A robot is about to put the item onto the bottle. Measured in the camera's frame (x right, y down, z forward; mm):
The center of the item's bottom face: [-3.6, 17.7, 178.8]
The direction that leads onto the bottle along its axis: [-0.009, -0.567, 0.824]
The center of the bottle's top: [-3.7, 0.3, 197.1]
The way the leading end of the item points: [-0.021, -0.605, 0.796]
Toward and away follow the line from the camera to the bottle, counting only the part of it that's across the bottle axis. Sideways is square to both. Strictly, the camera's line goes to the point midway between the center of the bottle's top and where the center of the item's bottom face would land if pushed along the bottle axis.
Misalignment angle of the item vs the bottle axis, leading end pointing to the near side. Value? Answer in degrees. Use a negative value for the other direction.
3

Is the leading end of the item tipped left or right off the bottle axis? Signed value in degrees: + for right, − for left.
-1

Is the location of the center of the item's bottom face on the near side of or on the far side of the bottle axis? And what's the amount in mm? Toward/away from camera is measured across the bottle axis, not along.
Far side, 4.0 mm
